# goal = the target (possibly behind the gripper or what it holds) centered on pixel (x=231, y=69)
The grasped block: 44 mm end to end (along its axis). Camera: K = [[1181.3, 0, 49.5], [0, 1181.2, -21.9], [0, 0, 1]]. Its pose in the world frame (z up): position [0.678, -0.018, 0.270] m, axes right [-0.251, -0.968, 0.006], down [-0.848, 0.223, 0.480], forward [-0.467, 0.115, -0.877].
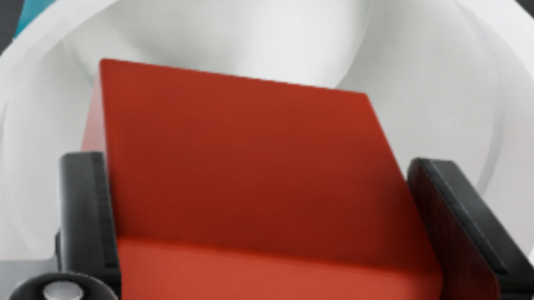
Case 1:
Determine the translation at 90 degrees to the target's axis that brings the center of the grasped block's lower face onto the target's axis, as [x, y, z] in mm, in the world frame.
[-0.3, -8.9, 0.0]
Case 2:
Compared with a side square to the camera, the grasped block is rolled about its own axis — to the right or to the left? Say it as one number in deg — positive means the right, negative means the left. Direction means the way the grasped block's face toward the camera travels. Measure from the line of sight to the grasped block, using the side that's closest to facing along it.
21.6
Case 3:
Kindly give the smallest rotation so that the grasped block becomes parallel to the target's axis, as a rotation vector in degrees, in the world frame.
[0, -1, 0]
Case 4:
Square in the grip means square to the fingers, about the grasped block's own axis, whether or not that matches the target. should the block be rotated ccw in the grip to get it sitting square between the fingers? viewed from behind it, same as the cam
yes
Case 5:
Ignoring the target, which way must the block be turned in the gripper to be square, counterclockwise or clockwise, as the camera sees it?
It must be turned counterclockwise in the gripper.
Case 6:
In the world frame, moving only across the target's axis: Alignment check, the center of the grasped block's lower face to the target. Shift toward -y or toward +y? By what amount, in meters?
-y, 0.009 m
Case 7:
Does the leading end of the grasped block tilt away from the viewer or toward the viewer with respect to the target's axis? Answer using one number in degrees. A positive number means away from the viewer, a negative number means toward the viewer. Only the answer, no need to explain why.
1.2
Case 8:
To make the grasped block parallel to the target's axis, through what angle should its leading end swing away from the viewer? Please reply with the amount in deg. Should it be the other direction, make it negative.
-1.2
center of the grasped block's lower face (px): (205, 183)
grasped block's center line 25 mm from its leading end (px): (225, 286)
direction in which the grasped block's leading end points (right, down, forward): [-0.01, -0.46, 0.89]
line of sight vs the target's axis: 34.2 deg
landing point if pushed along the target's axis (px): (185, 78)
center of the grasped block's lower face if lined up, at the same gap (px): (257, 173)
